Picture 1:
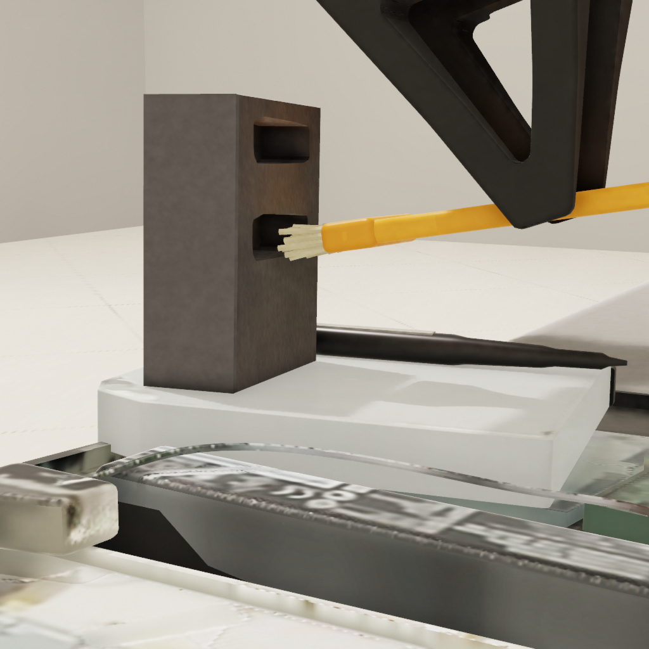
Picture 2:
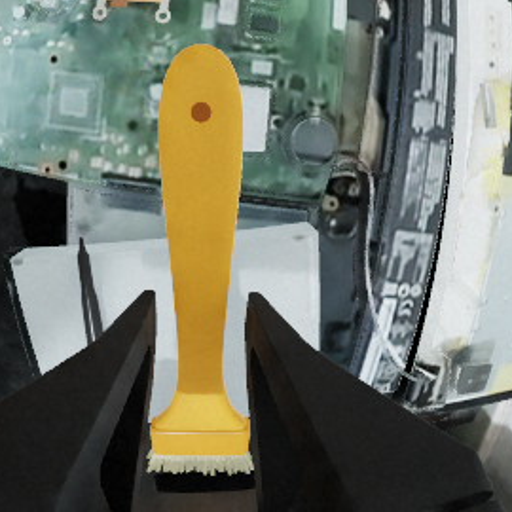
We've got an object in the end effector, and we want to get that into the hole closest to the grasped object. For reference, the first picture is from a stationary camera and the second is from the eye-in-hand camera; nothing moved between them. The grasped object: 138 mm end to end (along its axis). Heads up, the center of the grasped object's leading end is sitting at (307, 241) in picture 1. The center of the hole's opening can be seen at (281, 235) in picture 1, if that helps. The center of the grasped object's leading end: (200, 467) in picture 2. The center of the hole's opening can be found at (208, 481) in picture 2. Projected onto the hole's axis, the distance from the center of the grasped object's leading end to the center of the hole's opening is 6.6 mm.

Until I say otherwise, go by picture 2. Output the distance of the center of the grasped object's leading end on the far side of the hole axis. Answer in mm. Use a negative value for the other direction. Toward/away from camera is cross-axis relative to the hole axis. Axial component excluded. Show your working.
Picture 2: leading end at (200, 467), hole at (208, 481)
Picture 1: leading end at (307, 241), hole at (281, 235)
Let g be the gap along the axis, d the offset away from picture 2's camera, and s the offset to the right in picture 2
s ≈ -2.1 mm
In picture 2 it looks 5.7 mm out along the axis: 0.68 g + 0.73 d + 0.01 s = 5.7
In picture 1 it looks 1.4 mm across the axis (down is positive): 0.99 d + 0.16 s = 1.4
Solving: g = 6.5 mm, d = 1.8 mm
Final answer: 1.8

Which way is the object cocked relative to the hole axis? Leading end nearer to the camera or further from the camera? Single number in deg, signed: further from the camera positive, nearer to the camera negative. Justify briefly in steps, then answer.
If it were straight, the object would be seen about 45° from end-on
It's seen about 35° from end-on
Its rear end leans 45 - 35 = 10° nearer to the camera, so its leading end points further from the camera
Final answer: 10

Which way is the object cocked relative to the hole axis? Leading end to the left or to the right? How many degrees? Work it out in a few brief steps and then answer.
Leading end at (200, 467)
50 mm back along its center line: (200, 370)
If it were straight, that would be at (184, 354)
The difference has a component of 14.2 px to the right
At about 3.4 px/mm, that's 14.2 / 3.4 = 4.2 mm
Its rear end leans asin(4.2 / 50) = 5° that way, so its leading end points to the left
Final answer: 5° left
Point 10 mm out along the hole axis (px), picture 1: (316, 236)
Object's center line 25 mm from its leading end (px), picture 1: (392, 229)
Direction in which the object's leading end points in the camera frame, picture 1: [-0.89, 0.09, 0.44]
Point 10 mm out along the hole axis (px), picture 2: (205, 463)
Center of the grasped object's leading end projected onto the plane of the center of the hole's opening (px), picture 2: (202, 479)
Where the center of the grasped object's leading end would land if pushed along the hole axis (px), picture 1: (284, 240)

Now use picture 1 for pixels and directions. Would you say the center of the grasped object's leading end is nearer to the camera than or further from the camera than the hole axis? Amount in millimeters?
2.4 mm further
